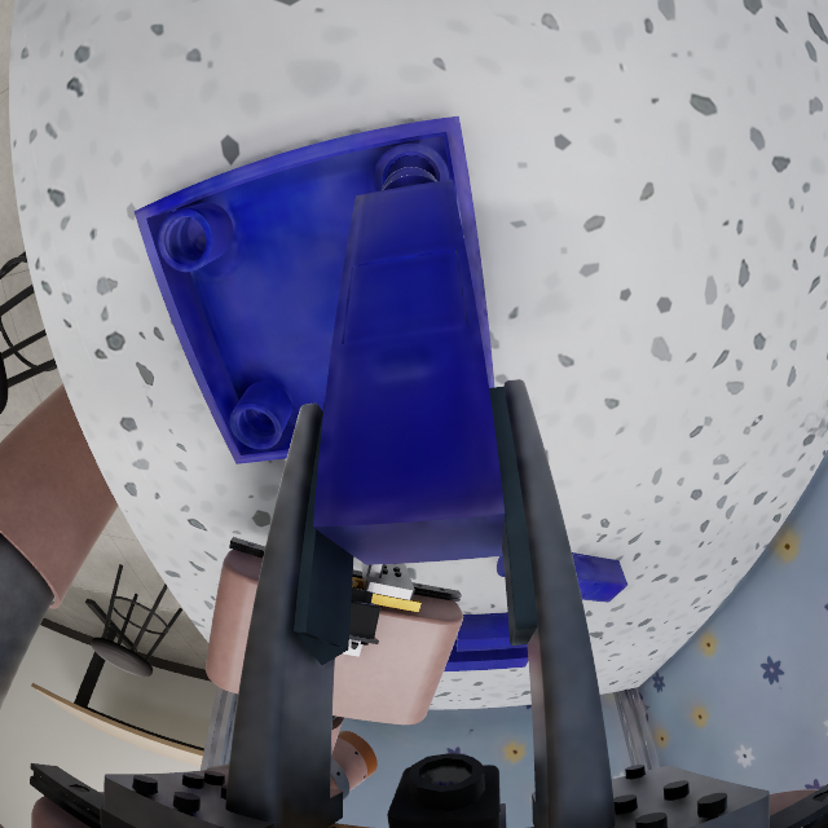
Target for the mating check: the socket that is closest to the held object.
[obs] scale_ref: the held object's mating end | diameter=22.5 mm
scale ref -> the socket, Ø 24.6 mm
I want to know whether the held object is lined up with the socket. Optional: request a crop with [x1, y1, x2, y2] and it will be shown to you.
[260, 10, 590, 340]
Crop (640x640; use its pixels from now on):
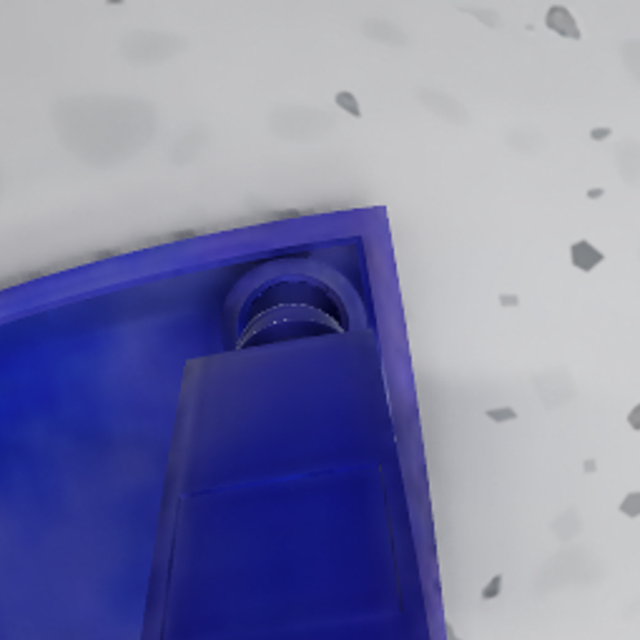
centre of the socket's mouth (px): (293, 327)
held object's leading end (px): (292, 349)
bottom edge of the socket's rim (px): (293, 381)
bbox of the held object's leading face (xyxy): [238, 301, 347, 393]
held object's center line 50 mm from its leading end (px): (297, 507)
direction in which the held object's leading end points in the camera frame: [-0.02, -0.85, 0.53]
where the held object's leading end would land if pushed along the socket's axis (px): (295, 342)
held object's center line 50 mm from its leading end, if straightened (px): (285, 367)
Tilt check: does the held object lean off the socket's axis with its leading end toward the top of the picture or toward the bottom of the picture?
up
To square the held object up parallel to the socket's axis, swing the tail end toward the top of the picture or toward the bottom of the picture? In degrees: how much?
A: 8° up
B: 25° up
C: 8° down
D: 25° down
B
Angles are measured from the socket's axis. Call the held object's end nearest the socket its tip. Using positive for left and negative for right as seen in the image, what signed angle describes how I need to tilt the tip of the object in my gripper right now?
-2°
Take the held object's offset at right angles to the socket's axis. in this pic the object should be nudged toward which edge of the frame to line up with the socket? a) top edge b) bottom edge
a
